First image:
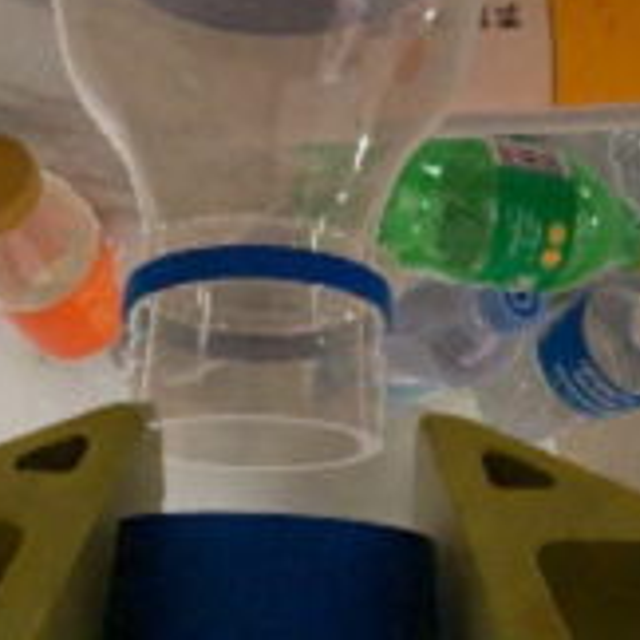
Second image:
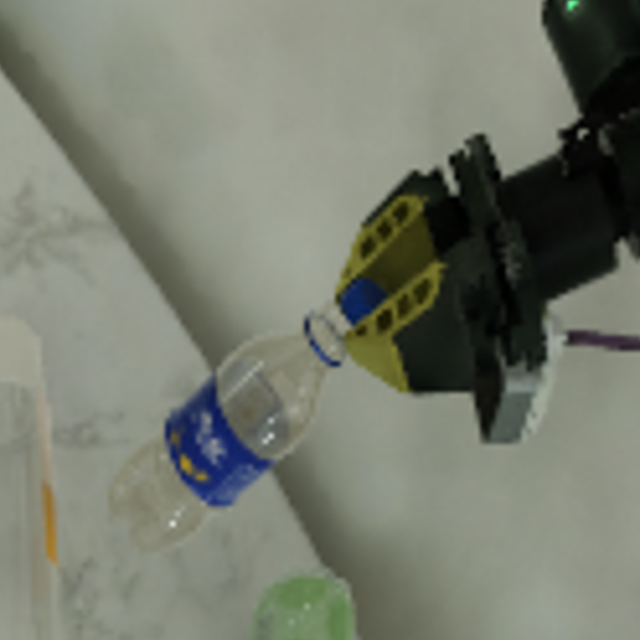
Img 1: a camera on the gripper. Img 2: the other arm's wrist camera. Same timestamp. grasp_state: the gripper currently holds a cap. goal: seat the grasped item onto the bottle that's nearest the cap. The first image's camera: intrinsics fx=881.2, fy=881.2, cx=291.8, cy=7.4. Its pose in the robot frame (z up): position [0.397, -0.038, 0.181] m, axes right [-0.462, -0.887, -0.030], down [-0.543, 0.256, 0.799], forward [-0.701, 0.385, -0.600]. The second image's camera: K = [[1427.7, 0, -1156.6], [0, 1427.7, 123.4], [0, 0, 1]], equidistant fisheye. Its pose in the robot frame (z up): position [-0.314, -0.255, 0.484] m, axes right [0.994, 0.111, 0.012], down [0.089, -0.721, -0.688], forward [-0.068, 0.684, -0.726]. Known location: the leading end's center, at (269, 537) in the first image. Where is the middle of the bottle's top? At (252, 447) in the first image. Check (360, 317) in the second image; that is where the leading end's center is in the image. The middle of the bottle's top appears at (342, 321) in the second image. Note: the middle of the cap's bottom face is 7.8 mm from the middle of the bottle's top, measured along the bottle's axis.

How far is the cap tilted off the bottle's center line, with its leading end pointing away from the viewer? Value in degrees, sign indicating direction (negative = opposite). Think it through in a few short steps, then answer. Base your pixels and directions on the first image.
If it were straight, the cap would be seen about 84° from end-on
It's seen about 84° from end-on
Its rear end leans 84 - 84 = 0°
So: 0

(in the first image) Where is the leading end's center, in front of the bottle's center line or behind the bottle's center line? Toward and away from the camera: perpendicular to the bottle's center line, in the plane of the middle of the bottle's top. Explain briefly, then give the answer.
The first image: leading end at (269, 537), bottle at (252, 447)
The second image: leading end at (360, 317), bottle at (342, 321)
Let g be the gap along the axis, d the offset away from the first image's camera, and s the offset to the right in the first image
s ≈ 1.9 mm
In the first image it looks 6.8 mm out along the axis: 0.98 g + 0.18 d = 6.8
In the second image it looks 5.1 mm across the axis (down is positive): -0.79 d + 0.61 s = 5.1
Solving: g = 7.9 mm, d = -5.0 mm
So: in front

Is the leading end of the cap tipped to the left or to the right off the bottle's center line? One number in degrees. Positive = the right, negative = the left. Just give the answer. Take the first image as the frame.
+1

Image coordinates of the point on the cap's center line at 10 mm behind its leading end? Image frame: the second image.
(373, 303)

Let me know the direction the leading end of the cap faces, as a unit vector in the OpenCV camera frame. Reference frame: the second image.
[-0.02, 0.69, 0.72]

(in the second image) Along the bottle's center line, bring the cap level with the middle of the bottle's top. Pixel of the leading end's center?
(349, 328)

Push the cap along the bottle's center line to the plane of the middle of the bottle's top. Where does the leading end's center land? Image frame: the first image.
(273, 437)
